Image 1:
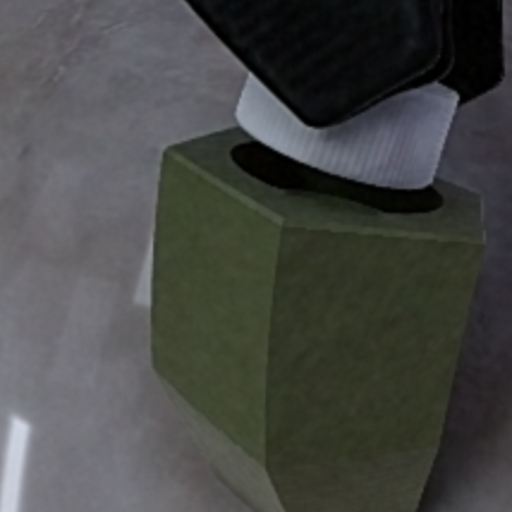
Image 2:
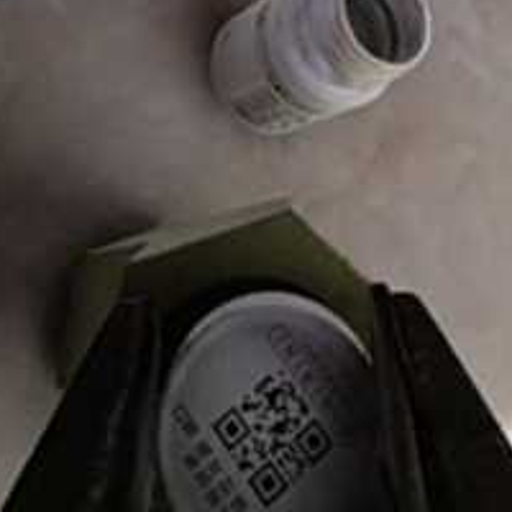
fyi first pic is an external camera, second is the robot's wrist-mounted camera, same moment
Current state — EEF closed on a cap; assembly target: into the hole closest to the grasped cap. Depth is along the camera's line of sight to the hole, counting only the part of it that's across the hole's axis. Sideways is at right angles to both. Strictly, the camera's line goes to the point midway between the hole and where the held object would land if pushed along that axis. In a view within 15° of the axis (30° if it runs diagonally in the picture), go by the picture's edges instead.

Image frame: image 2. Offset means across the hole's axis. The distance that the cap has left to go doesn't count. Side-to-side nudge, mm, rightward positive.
-2.3 mm
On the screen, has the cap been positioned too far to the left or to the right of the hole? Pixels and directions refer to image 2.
It has been positioned too far to the right.
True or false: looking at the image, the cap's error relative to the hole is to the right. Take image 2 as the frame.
True
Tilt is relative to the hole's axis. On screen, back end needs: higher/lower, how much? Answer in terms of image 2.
Lower, 5°
